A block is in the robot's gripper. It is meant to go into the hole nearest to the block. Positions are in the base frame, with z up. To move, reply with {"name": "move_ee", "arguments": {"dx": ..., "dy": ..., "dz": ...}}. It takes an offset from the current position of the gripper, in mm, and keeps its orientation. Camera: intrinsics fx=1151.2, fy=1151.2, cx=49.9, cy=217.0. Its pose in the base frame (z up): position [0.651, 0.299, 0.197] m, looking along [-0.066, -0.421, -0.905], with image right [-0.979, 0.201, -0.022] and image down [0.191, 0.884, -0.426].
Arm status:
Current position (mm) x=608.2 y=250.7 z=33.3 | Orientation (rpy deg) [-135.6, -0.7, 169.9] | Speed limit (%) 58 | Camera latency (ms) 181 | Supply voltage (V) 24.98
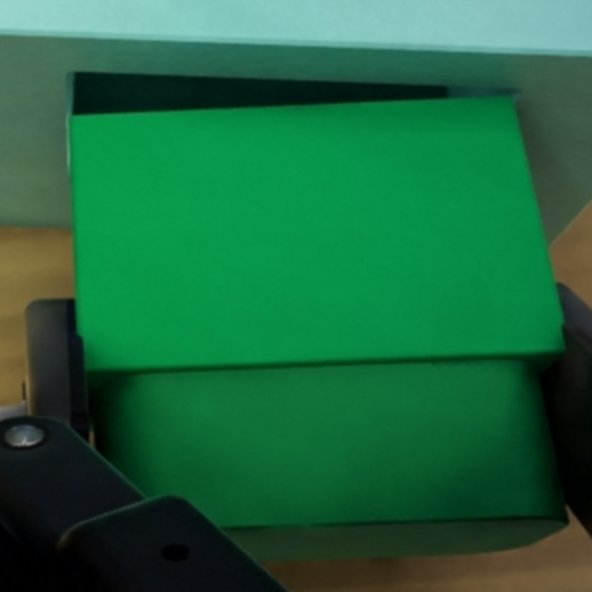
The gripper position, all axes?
x=608.2 y=250.7 z=33.3
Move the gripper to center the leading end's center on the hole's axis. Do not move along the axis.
{"name": "move_ee", "arguments": {"dx": -0.1, "dy": 0.0, "dz": -0.3}}
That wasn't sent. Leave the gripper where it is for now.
{"name": "move_ee", "arguments": {"dx": 0.0, "dy": 0.0, "dz": 0.0}}
